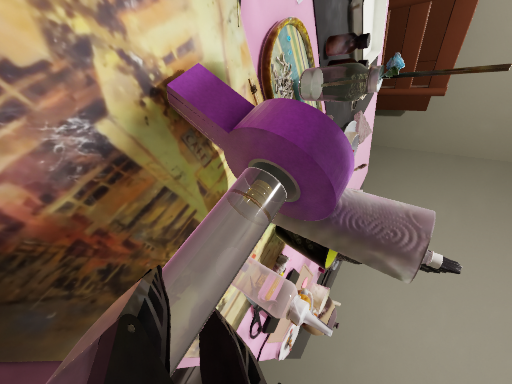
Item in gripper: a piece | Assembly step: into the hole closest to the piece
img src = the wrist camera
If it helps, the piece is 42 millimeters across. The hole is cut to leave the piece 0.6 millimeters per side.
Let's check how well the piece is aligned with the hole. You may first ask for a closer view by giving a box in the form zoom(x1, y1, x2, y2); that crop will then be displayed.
zoom(90, 90, 330, 330)
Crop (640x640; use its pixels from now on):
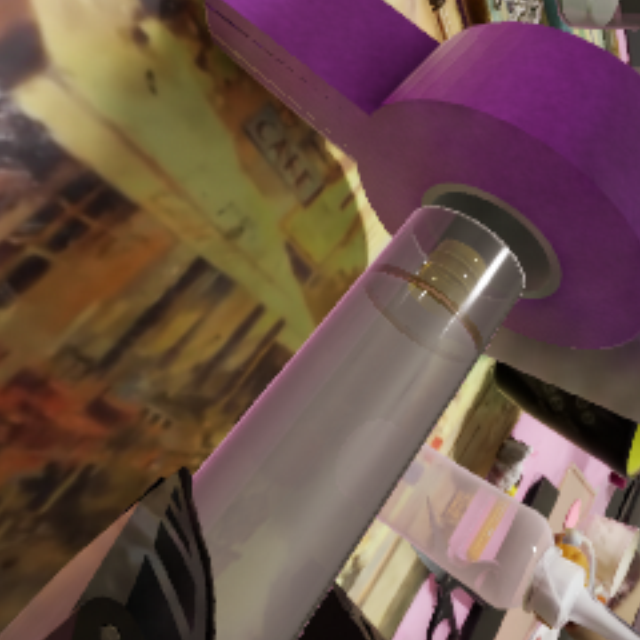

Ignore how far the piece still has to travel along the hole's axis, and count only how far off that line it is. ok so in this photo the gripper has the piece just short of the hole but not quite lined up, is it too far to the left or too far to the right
too far to the left

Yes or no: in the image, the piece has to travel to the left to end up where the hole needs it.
No

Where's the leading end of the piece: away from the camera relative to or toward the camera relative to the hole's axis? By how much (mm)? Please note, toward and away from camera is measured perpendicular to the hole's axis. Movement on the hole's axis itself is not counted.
away, 5 mm

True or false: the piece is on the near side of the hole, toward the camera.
False

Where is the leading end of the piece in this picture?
(465, 256)

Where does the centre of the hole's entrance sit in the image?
(487, 245)

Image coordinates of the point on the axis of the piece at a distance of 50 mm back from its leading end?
(369, 386)

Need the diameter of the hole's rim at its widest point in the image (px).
141 px

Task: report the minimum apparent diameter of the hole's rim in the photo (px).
68 px

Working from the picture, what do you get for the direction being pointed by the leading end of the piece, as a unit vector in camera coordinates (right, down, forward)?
[0.54, -0.72, 0.42]

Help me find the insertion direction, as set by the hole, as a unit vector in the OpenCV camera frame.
[0.56, -0.73, 0.40]

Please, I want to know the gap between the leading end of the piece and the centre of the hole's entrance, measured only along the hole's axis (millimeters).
5 mm

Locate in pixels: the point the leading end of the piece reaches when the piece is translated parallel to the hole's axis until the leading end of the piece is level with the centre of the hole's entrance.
(474, 244)
